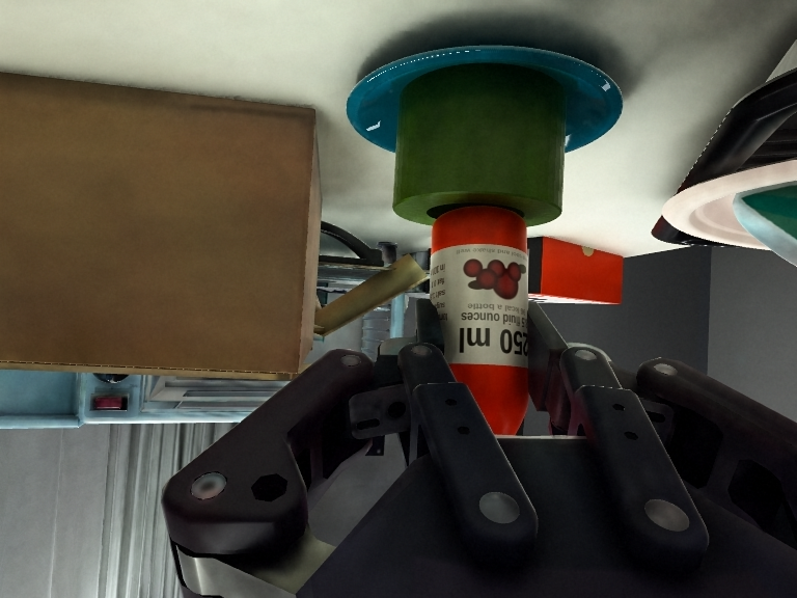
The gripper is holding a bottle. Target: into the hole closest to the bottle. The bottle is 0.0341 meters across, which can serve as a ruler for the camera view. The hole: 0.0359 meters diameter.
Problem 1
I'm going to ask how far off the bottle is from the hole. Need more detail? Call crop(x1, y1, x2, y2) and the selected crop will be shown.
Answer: crop(320, 90, 650, 420)
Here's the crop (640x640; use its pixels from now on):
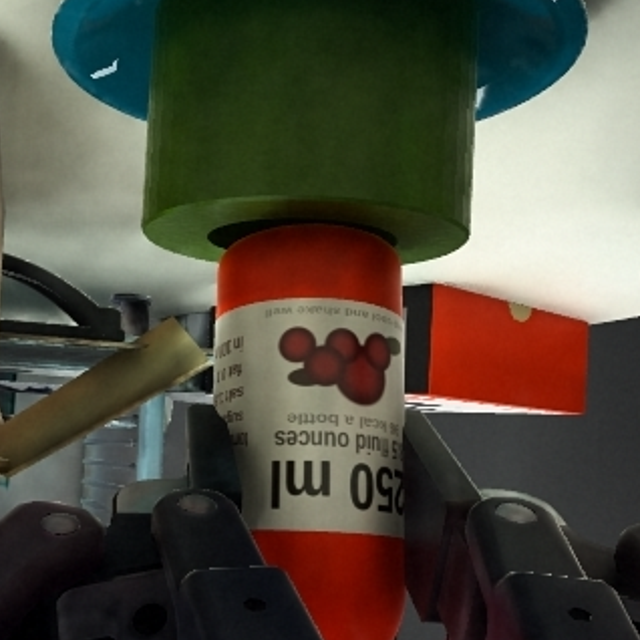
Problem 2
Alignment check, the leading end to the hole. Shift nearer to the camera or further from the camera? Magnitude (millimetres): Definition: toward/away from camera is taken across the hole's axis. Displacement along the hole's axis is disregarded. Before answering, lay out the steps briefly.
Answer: Leading end at (308, 252), hole at (301, 241)
Gap along the axis ≈ 2.9 mm
Pushed straight in, it lands at (309, 237)
Its miss has a component of 4.0 px nearer to the camera
Scale that way ≈ 1.16 px/mm
Offset = 4.0 / 1.16 = 3.4 mm
=> 3.4 mm further
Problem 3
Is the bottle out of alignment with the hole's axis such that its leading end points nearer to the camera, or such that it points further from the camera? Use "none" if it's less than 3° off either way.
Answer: further
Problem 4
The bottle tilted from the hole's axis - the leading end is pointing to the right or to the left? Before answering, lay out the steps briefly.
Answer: Leading end at (308, 252)
50 mm back along its center line: (306, 520)
If it were straight, that would be at (294, 520)
The difference has a component of 11.1 px to the right
At about 5.61 px/mm, that's 11.1 / 5.61 = 2.0 mm
Its back end leans asin(2.0 / 50) = 2° that way, so its leading end points to the left
=> left
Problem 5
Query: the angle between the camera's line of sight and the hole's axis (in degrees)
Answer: 78
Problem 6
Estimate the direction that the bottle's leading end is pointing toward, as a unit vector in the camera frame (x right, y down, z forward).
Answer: [0.04, -0.98, 0.20]
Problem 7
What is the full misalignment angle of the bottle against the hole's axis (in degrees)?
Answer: 10
